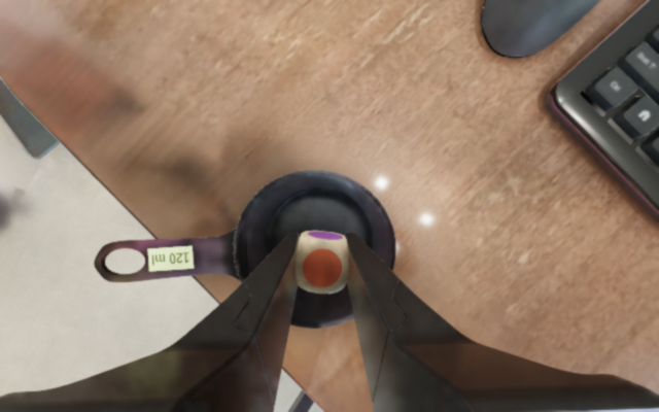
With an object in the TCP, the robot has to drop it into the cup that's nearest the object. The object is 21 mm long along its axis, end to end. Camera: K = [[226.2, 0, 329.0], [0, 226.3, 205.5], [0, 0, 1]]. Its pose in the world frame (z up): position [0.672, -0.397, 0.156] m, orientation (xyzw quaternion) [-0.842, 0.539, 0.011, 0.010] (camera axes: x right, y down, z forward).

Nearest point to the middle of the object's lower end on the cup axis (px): [312, 252]
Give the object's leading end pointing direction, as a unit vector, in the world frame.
[0.05, 0.09, -1.00]
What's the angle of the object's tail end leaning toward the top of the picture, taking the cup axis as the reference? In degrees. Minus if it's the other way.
-4.5
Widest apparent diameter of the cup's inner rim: 156 px
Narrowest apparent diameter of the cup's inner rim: 152 px
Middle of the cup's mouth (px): [313, 249]
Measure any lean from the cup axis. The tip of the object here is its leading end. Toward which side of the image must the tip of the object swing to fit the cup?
Right
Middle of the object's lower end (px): [322, 252]
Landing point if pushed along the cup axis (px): [323, 249]
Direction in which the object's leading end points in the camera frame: [-0.03, -0.07, 1.00]
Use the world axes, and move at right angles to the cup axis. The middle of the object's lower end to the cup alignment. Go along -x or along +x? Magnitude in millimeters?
-x, 2.1 mm
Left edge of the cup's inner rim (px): [236, 248]
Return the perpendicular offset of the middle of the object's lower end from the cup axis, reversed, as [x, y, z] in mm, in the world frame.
[-2.1, 4.4, 0.0]
